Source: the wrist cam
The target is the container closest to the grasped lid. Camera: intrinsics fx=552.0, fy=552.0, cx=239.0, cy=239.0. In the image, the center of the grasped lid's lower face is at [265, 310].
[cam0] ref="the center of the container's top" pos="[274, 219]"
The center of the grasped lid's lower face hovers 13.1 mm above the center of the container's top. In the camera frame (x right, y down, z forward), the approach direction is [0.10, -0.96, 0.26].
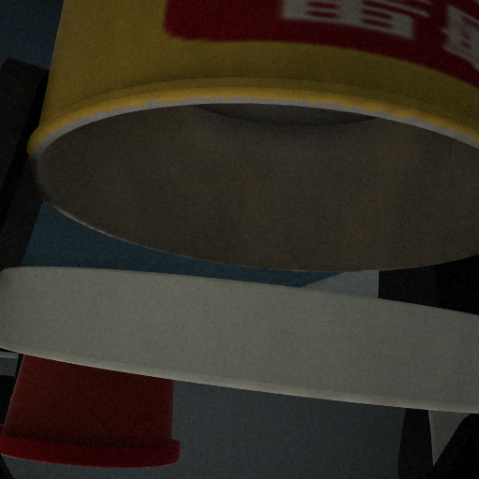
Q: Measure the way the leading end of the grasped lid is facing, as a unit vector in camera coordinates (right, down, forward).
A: [0.12, -0.98, 0.18]

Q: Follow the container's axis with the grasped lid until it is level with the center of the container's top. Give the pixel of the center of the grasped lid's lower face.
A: [272, 228]

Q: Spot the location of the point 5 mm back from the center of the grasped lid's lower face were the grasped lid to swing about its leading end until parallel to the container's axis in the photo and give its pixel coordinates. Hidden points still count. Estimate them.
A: [262, 343]

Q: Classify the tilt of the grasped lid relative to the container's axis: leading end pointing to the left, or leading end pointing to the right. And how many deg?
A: right, 2°

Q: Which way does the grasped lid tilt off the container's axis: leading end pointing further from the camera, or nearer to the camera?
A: nearer

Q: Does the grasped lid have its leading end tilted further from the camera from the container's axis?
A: no

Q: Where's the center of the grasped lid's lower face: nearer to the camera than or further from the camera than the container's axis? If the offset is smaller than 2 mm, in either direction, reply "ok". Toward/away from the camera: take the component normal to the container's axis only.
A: further
